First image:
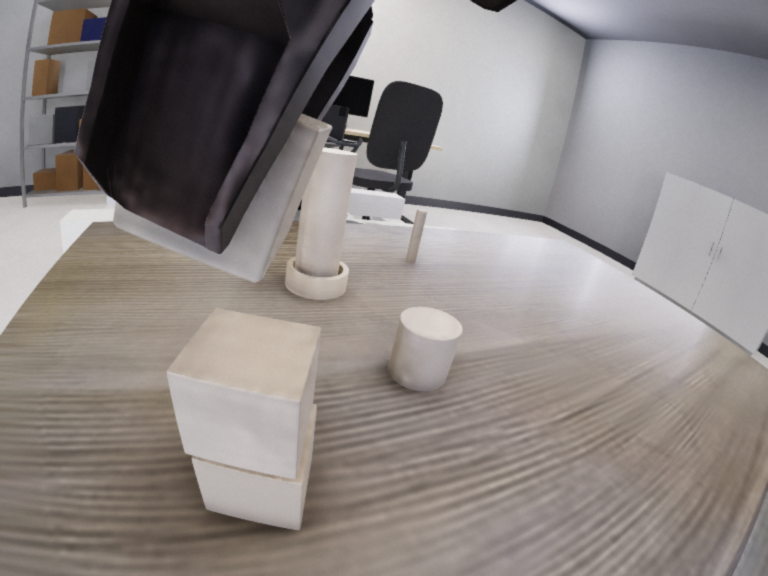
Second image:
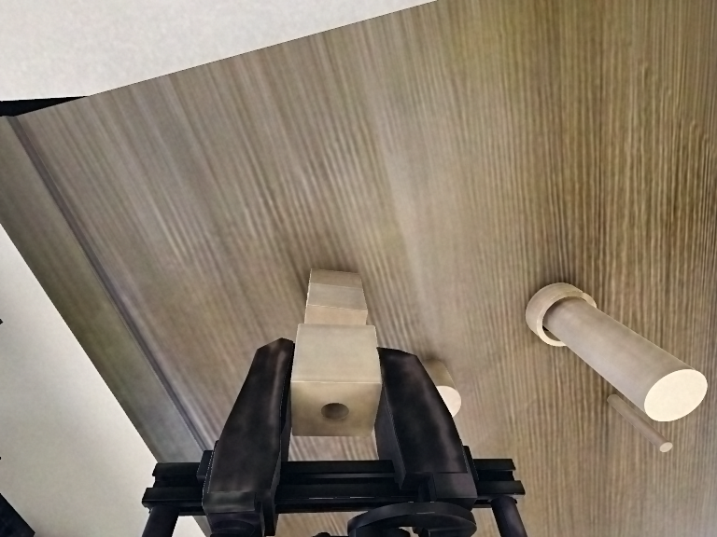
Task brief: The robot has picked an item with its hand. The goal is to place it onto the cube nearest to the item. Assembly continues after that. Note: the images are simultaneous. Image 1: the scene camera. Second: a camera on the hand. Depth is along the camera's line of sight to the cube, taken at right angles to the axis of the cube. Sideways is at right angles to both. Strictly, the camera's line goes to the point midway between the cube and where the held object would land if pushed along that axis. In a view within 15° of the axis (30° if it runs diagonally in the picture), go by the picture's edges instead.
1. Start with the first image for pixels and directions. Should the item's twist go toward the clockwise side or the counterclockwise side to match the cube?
clockwise
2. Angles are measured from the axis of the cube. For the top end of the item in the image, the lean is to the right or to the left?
right
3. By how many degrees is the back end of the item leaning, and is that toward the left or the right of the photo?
13°, toward the right.
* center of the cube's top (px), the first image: [250, 346]
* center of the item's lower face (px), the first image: [207, 229]
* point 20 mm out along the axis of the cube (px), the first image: [251, 267]
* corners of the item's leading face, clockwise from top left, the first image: [107, 226], [175, 190], [288, 234], [258, 287]
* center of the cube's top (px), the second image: [333, 336]
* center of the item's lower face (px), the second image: [334, 350]
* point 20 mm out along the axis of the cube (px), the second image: [334, 360]
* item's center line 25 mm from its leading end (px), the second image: [334, 405]
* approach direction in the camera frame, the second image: [-0.08, -0.34, 0.94]
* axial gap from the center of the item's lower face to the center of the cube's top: 27.4 mm
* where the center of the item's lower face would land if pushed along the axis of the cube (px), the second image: [333, 318]
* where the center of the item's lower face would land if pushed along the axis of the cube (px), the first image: [210, 341]
